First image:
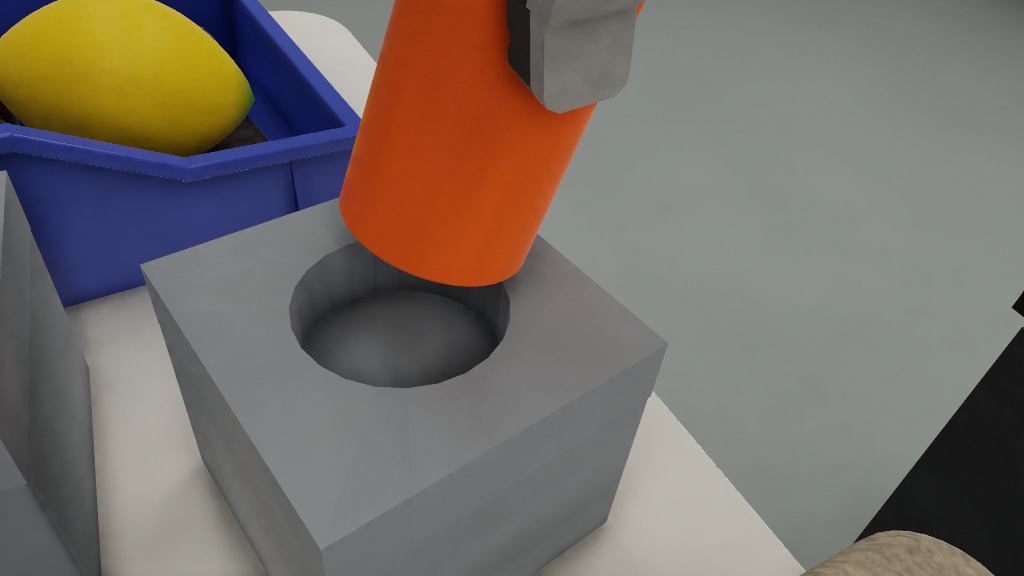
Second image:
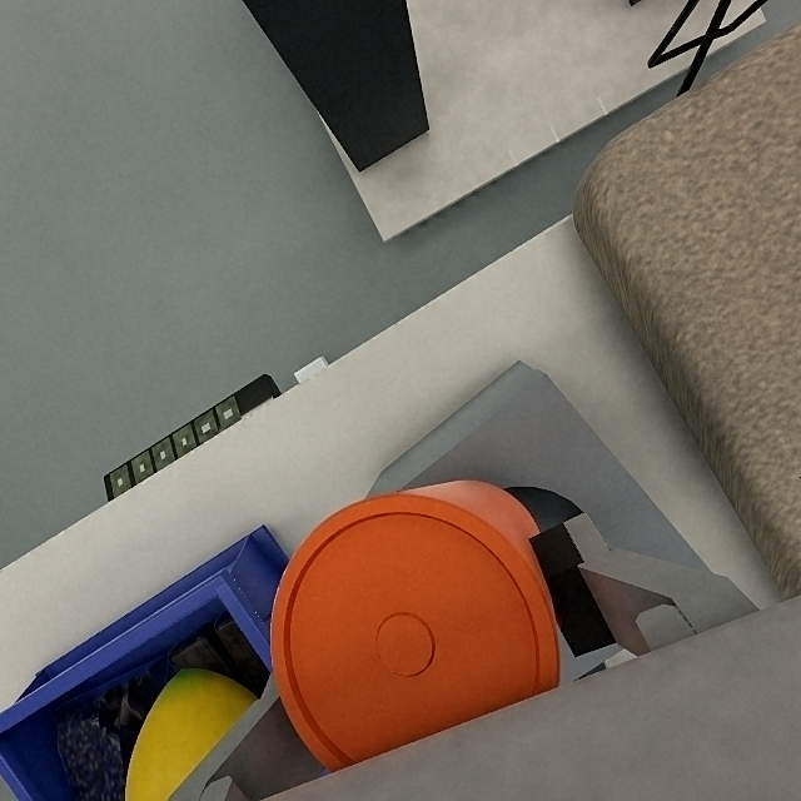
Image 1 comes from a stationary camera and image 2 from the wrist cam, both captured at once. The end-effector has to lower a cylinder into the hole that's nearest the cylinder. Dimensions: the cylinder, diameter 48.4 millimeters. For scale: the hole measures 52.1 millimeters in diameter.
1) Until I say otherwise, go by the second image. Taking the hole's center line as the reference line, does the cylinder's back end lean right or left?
left
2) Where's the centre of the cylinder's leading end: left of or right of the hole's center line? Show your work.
Leading end at (468, 554), hole at (523, 559)
Gap along the axis ≈ 9.7 mm
Pushed straight in, it lands at (468, 542)
Its miss has a component of 52.2 px left
Scale that way ≈ 2.92 px/mm
Offset = 52.2 / 2.92 = 17.9 mm
Answer: left
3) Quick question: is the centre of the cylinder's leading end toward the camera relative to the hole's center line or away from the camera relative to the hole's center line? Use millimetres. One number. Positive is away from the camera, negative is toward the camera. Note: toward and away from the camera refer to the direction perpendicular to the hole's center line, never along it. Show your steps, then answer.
The second image: leading end at (468, 554), hole at (523, 559)
The first image: leading end at (434, 226), hole at (402, 303)
Let g be the gap along the axis, d the offset away from the second image's camera, and s the offset to the right in the second image
s ≈ -17.9 mm
In the second image it looks -4.7 mm out along the axis: 0.44 g + 0.89 d + 0.1 s = -4.7
In the first image it looks 19.4 mm out along the axis: 0.72 g - 0.69 s = 19.4
Solving: g = 9.8 mm, d = -8.1 mm
Answer: -8.1
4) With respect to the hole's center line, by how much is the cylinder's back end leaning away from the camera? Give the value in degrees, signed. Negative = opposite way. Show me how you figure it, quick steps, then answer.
Leading end at (468, 554)
50 mm back along its center line: (442, 591)
If it were straight, that would be at (469, 651)
The difference has a component of 56.7 px toward the camera
At about 4.05 px/mm, that's 56.7 / 4.05 = 14.0 mm
Its back end leans asin(14.0 / 50) = 16° that way, so its leading end points away from the camera
Answer: -16
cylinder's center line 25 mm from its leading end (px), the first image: (466, 139)
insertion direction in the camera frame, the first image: [-0.09, 0.74, 0.67]
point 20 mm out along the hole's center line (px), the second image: (531, 589)
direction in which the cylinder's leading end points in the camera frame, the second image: [0.25, 0.13, 0.96]
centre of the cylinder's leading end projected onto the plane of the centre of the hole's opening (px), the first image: (433, 255)
